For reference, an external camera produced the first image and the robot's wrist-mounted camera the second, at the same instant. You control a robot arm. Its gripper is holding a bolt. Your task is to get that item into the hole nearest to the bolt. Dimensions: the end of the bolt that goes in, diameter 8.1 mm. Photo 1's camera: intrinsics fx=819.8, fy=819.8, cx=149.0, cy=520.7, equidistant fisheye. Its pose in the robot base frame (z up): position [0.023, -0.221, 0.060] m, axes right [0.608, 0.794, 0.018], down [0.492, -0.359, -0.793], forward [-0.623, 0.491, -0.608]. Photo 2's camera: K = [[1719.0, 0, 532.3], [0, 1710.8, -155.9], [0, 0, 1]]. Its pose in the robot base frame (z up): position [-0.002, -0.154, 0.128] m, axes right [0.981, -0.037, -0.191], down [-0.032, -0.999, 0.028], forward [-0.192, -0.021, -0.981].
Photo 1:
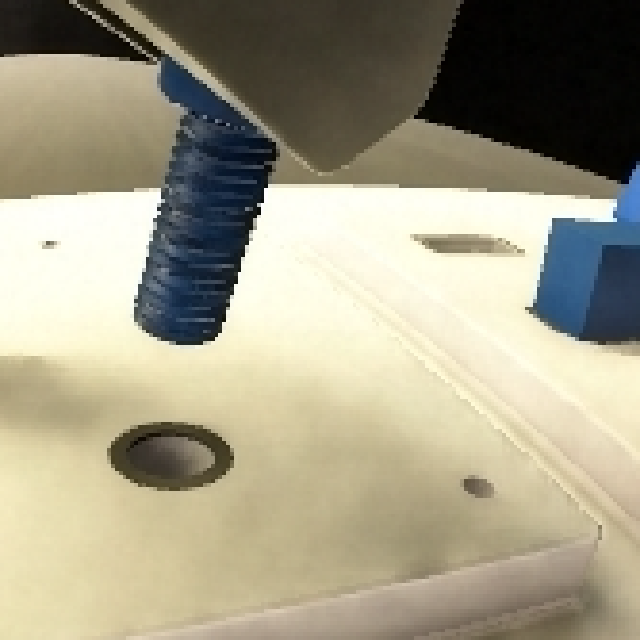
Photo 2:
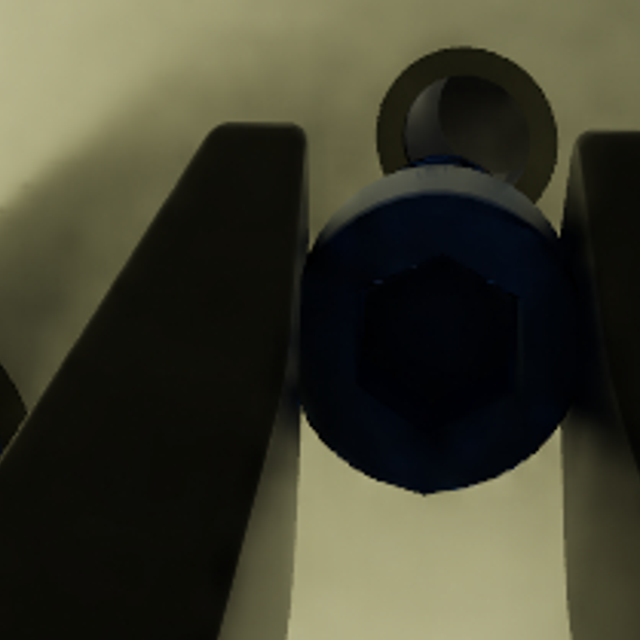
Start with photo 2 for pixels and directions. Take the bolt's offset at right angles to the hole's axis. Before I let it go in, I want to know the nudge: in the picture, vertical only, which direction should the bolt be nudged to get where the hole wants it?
Up
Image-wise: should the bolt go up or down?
Up
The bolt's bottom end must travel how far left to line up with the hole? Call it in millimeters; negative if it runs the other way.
2.3
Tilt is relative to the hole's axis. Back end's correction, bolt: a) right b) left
b
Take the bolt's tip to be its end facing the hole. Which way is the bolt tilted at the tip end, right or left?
Left
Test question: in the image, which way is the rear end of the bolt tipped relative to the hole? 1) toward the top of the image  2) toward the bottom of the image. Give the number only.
1
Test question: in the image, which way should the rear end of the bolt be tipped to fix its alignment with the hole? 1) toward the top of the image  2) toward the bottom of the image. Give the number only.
2
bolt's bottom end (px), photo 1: [176, 320]
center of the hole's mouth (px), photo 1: [171, 453]
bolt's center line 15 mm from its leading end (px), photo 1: [220, 166]
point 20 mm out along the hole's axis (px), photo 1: [178, 264]
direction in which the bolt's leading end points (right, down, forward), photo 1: [-0.21, 0.67, 0.71]
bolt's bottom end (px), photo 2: [441, 222]
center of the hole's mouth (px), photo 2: [465, 139]
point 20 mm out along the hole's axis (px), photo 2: [383, 209]
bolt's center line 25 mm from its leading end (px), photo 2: [437, 324]
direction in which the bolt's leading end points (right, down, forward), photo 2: [-0.05, 0.04, 1.00]
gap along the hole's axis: 15.8 mm
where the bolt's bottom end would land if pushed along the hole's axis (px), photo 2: [498, 165]
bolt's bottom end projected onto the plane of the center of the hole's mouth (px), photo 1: [171, 469]
